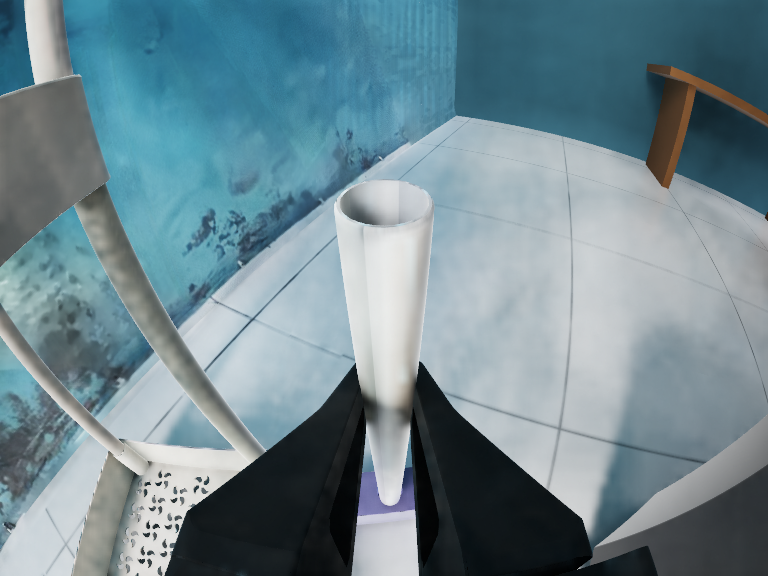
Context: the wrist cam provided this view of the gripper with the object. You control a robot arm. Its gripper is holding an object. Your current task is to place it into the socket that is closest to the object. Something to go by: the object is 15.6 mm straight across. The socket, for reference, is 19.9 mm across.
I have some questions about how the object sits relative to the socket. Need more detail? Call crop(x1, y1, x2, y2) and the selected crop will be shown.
crop(330, 450, 430, 550)
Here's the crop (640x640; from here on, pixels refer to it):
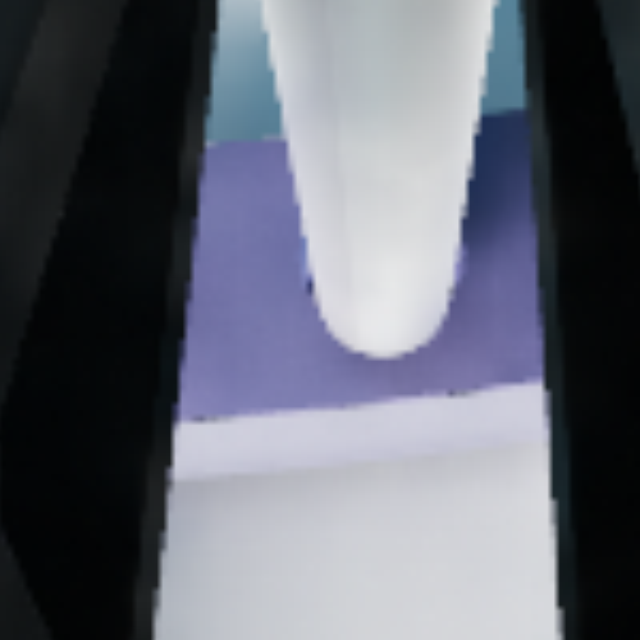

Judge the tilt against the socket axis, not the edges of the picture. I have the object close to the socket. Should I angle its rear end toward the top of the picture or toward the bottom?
Top

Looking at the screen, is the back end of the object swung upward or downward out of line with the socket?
downward

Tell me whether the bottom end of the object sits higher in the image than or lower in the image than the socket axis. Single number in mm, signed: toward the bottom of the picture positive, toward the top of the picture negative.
5.4

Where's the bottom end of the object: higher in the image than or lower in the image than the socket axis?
lower

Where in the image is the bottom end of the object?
[383, 295]

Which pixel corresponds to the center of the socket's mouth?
[381, 256]

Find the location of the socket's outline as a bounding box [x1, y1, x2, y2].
[299, 181, 463, 331]

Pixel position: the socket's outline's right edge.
[463, 254]

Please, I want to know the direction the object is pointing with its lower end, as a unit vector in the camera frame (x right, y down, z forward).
[0.02, 0.70, 0.71]

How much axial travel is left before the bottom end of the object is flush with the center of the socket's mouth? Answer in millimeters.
Hard to tell when looking along the axis: probably 0 to 5 mm. A side view would help.

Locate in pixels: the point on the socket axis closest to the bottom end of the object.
[381, 254]

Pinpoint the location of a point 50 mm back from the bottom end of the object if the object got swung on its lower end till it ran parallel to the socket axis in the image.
[380, 185]

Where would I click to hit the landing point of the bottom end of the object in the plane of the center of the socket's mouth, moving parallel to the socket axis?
[383, 296]
